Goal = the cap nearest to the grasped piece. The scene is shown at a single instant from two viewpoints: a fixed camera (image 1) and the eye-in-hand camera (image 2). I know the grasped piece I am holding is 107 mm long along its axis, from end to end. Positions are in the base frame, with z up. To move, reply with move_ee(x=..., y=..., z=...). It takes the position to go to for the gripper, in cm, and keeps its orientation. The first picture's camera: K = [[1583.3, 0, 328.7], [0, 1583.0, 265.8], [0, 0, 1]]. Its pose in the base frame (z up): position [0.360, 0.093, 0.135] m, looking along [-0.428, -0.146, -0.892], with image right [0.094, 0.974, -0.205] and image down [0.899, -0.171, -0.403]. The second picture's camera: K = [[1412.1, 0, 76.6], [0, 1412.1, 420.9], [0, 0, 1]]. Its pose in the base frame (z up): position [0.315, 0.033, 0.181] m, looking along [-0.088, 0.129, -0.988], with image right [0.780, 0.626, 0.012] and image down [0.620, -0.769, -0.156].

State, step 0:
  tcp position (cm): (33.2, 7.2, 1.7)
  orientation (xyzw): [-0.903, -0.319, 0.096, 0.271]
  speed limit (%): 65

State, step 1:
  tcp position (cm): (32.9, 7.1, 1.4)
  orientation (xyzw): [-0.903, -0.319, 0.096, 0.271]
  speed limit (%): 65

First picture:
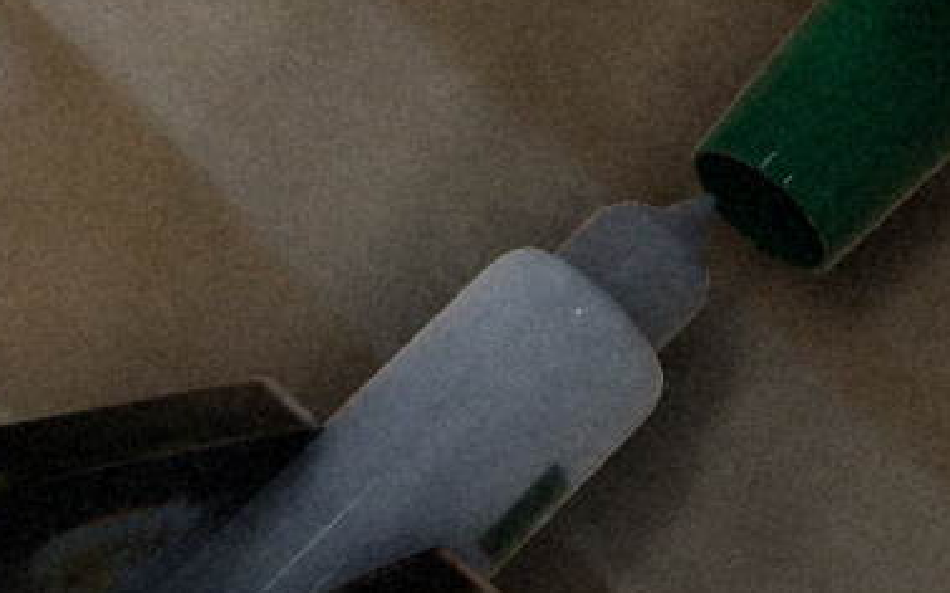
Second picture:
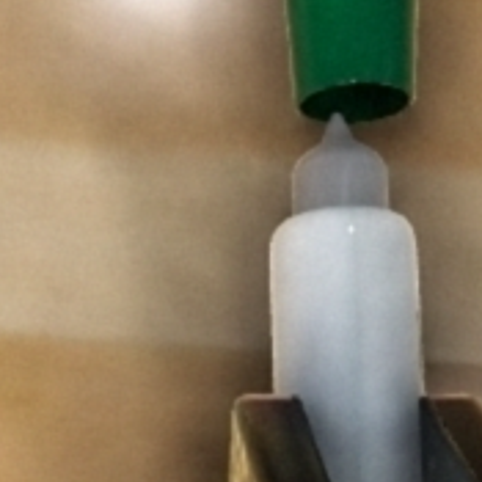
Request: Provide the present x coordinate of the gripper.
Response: 32.9 cm
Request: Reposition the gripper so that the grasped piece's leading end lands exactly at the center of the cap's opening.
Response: move_ee(x=33.0, y=7.5, z=1.1)
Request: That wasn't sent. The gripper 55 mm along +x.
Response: move_ee(x=38.4, y=7.1, z=1.4)
